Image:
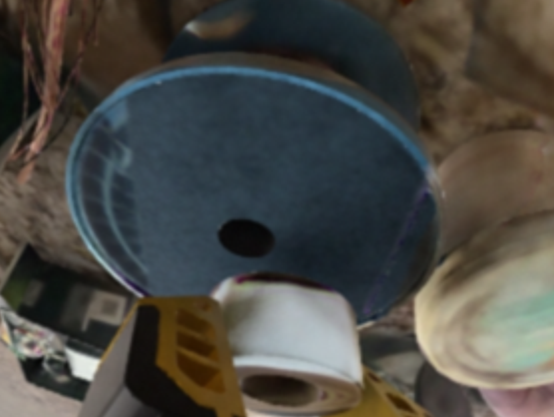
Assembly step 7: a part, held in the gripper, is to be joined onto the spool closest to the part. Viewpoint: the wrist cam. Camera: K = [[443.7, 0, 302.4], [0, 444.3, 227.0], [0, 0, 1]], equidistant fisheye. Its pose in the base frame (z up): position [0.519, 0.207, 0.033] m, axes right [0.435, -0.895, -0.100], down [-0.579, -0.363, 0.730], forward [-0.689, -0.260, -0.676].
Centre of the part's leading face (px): (281, 315)
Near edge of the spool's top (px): (271, 72)
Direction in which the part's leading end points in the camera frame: [0.11, -0.73, 0.68]
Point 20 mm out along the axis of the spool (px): (236, 288)
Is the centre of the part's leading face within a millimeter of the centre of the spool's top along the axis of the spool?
No
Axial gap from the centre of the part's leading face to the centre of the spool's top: 14.6 mm
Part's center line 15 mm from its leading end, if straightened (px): (275, 353)
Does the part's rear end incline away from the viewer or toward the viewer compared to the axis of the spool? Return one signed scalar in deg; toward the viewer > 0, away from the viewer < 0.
0
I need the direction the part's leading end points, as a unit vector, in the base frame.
[0.00, -0.01, -1.00]
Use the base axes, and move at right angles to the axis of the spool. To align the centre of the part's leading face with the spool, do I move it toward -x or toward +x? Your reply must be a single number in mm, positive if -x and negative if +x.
-14.9
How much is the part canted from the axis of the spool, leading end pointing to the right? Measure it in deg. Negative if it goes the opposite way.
0
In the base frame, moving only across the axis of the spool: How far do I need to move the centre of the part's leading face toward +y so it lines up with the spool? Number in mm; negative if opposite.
21.2
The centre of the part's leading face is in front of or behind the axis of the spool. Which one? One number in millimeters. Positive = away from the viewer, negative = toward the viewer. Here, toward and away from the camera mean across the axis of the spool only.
20.1
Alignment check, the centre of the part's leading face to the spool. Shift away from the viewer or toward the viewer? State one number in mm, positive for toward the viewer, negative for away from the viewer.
20.1
